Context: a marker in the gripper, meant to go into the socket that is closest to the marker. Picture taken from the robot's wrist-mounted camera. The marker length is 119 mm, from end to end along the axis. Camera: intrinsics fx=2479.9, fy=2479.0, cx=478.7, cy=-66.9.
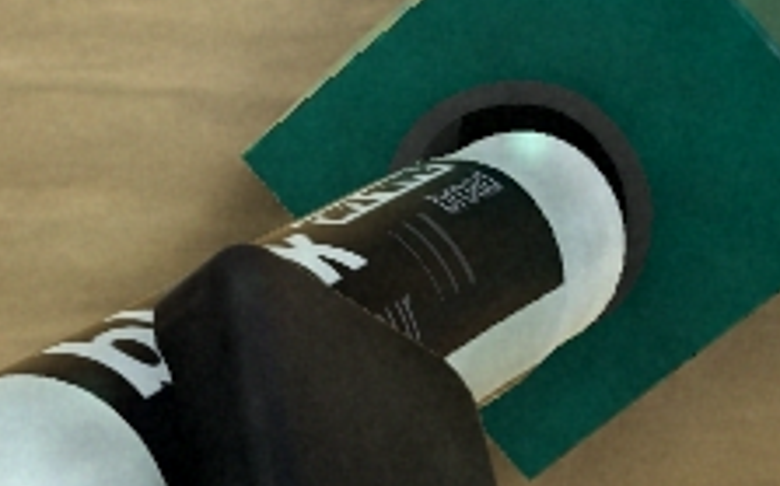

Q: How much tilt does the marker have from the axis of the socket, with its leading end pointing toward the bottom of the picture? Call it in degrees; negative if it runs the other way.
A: 9

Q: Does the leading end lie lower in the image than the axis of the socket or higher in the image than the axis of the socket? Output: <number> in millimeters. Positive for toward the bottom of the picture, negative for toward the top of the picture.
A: -1.5

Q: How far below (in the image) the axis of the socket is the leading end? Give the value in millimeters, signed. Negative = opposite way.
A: -1.5
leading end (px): (519, 236)
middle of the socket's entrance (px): (512, 210)
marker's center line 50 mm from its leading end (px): (276, 384)
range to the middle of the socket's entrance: 21.7 cm
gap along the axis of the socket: 9.8 mm
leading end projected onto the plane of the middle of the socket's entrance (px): (544, 196)
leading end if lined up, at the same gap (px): (486, 250)
